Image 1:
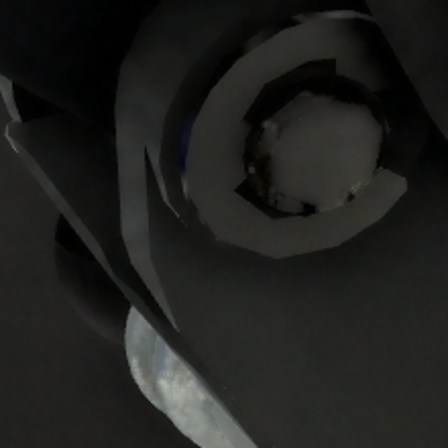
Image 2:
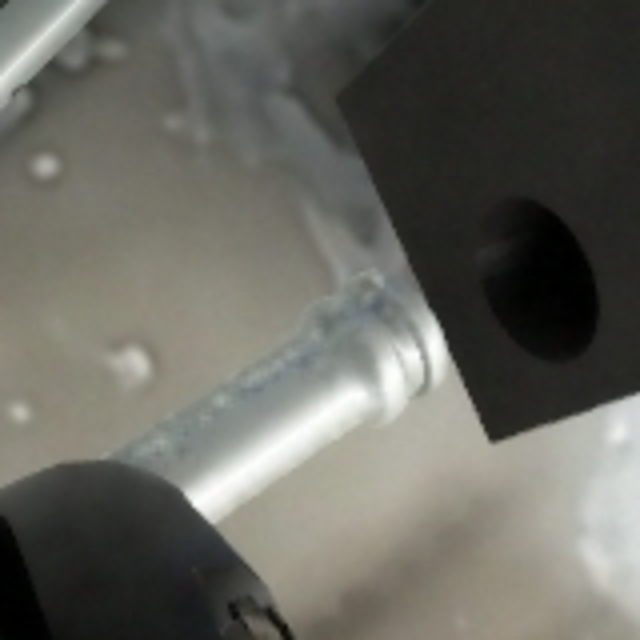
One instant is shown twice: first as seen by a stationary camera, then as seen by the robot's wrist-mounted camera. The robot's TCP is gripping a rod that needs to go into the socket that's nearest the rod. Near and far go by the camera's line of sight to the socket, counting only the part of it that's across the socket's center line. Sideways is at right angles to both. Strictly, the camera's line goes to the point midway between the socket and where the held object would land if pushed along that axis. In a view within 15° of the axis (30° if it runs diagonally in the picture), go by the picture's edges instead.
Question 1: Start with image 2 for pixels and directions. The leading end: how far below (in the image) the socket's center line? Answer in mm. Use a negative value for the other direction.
0

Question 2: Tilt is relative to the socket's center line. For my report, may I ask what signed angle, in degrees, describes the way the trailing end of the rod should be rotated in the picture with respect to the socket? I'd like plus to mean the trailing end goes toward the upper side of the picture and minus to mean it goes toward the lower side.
+11°
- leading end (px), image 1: [210, 325]
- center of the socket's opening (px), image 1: [172, 243]
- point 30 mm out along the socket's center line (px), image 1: [246, 379]
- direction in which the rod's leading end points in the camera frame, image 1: [-0.17, -0.31, 0.94]
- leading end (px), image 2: [404, 325]
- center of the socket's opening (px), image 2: [534, 280]
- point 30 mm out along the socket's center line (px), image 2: [321, 362]
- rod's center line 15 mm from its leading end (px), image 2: [298, 396]
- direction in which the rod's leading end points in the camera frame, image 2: [0.79, -0.41, 0.46]
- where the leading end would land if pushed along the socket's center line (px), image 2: [532, 276]
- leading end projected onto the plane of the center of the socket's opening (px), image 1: [167, 245]
